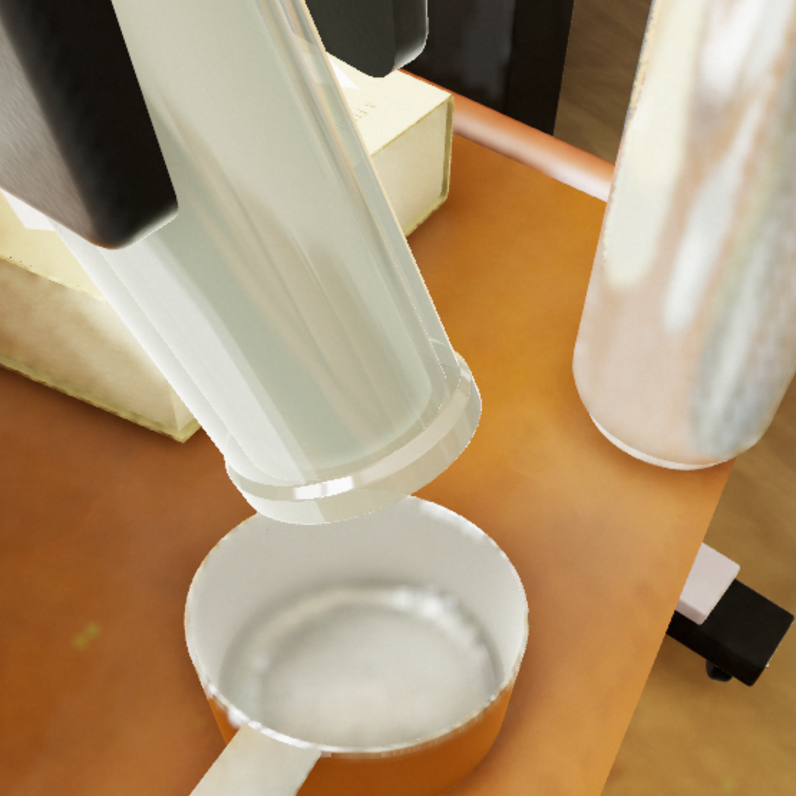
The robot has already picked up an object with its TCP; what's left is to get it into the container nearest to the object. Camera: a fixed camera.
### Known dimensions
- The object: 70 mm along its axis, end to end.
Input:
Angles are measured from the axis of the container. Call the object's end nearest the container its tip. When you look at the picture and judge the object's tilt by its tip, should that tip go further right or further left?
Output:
The tip should go further left.

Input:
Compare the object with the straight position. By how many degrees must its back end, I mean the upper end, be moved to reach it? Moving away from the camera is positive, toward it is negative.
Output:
-9°
